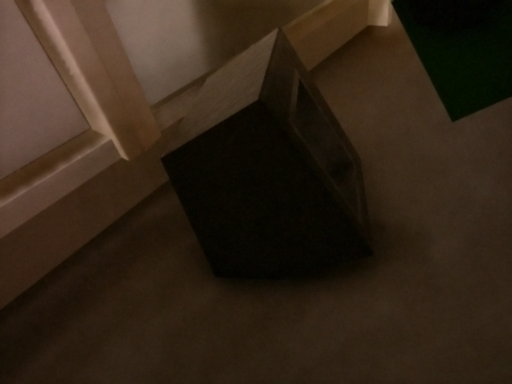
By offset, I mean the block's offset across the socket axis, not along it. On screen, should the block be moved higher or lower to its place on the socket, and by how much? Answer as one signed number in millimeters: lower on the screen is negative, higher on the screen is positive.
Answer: -15.4 mm
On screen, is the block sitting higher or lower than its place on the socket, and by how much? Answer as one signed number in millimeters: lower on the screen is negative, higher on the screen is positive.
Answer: +15.4 mm
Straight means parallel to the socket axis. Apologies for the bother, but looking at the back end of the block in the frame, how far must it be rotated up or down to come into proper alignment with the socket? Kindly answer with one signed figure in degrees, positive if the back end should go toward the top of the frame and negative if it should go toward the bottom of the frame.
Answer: -2°
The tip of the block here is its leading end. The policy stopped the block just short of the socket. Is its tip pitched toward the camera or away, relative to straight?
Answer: Its tip is pitched away from the camera.
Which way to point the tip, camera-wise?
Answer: Toward the camera.
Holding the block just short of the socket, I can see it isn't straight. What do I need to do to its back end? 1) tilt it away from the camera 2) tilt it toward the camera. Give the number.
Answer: 1
